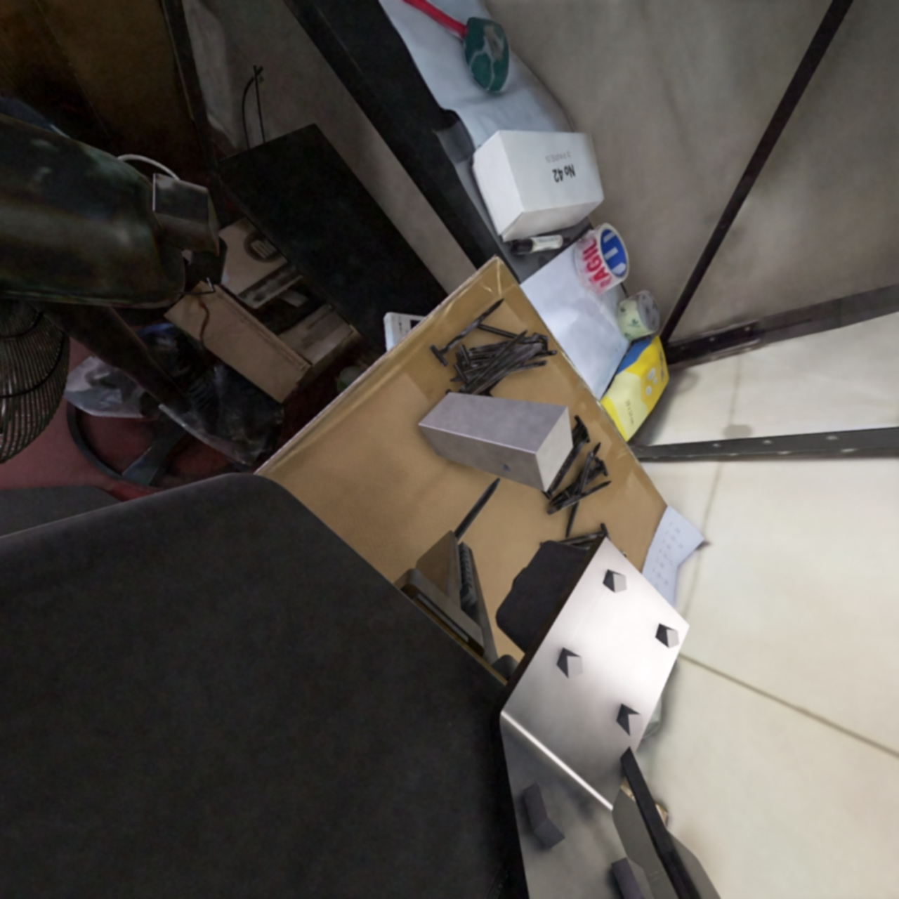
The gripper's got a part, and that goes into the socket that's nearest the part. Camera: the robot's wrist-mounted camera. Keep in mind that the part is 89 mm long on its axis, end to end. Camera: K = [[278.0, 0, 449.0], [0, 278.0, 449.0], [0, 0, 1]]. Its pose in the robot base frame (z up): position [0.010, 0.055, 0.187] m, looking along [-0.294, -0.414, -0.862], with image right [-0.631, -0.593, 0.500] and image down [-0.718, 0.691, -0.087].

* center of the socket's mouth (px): (505, 467)
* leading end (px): (499, 478)
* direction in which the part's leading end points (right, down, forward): [0.61, -0.67, 0.43]
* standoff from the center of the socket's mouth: 5.9 mm
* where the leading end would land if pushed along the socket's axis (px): (504, 471)
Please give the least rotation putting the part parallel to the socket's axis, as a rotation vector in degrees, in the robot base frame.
[-1, 0, 2]
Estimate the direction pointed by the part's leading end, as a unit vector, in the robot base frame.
[-0.03, -1.00, -0.01]
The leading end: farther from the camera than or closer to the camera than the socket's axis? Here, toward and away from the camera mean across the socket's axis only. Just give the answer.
farther
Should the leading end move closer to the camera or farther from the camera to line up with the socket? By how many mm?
4.3 mm closer
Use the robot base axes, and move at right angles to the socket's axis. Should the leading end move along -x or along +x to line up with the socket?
+x
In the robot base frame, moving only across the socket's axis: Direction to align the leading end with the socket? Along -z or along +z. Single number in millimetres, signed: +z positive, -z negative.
3.2
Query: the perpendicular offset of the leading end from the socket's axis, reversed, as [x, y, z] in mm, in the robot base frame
[2.9, 0.0, 3.2]
